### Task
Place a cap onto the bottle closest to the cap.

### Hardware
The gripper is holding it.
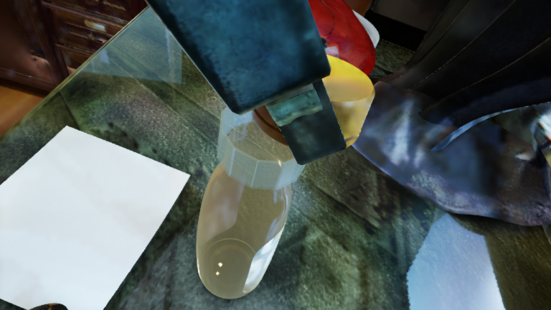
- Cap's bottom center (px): (304, 117)
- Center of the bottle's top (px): (269, 125)
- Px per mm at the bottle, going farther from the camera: 1.4
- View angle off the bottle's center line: 47°
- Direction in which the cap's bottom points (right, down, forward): [-0.17, 0.77, 0.62]
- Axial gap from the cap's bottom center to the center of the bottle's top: 8 mm
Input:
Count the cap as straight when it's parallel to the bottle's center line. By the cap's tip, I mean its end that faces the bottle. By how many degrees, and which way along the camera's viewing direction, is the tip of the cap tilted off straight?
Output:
9° toward the camera
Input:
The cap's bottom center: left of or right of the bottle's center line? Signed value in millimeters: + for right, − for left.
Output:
15
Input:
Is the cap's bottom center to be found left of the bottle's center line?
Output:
No
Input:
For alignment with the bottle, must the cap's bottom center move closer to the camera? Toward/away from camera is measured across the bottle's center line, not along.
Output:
Yes
